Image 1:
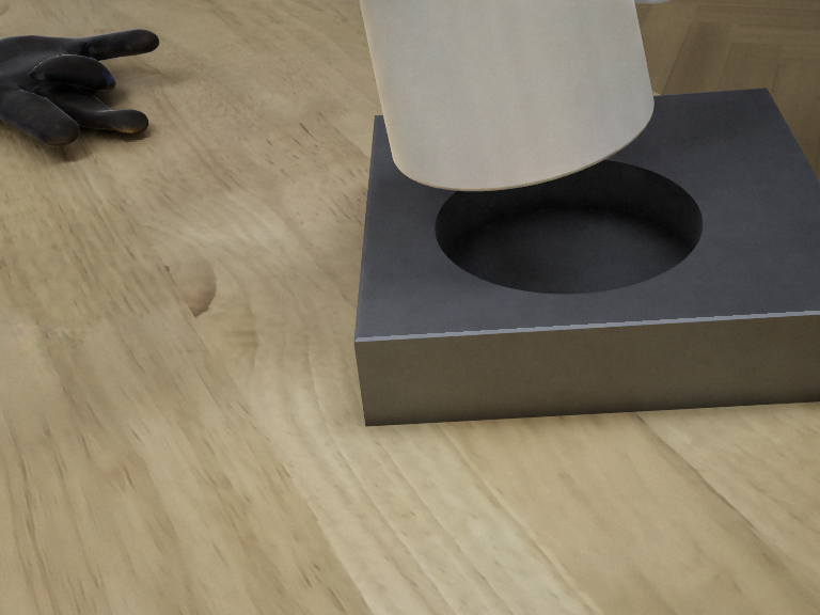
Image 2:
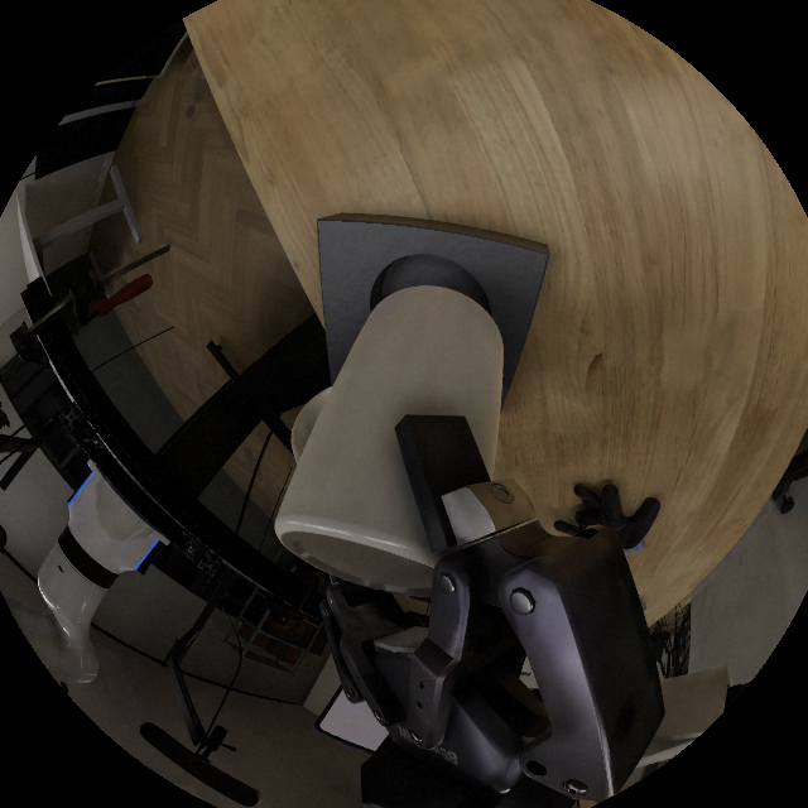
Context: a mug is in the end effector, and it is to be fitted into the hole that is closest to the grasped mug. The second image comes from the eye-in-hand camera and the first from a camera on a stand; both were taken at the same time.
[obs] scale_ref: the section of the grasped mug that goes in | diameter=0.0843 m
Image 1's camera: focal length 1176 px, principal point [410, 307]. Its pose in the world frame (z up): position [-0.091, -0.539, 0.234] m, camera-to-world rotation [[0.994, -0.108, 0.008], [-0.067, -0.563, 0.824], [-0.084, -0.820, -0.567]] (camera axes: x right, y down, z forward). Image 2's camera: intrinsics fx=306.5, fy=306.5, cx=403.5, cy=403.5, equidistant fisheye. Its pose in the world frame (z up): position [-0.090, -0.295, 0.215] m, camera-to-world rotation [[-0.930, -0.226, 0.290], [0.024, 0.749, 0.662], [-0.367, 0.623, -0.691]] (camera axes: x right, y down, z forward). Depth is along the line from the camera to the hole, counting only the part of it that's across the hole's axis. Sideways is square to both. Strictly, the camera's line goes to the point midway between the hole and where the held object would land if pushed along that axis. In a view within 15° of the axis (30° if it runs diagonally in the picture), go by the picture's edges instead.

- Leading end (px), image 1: [521, 127]
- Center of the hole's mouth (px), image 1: [566, 220]
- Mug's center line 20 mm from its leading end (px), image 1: [509, 69]
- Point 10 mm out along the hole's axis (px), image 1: [566, 193]
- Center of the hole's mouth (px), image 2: [427, 316]
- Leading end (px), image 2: [432, 350]
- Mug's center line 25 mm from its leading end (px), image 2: [424, 376]
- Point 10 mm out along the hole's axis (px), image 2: [422, 322]
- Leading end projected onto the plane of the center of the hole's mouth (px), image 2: [446, 327]
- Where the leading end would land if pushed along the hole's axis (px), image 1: [524, 214]

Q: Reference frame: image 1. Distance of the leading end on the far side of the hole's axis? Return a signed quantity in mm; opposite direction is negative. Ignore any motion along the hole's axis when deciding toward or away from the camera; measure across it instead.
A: +4

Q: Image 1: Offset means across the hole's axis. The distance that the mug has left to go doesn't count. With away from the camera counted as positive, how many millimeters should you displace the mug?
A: -4 mm

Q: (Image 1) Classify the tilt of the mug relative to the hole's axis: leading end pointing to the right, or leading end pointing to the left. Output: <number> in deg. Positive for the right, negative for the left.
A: +8.8

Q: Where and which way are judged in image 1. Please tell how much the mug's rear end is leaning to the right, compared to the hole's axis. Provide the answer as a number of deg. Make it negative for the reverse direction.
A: -8.8

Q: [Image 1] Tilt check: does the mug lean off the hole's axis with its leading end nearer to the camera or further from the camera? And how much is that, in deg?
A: 1.1° nearer
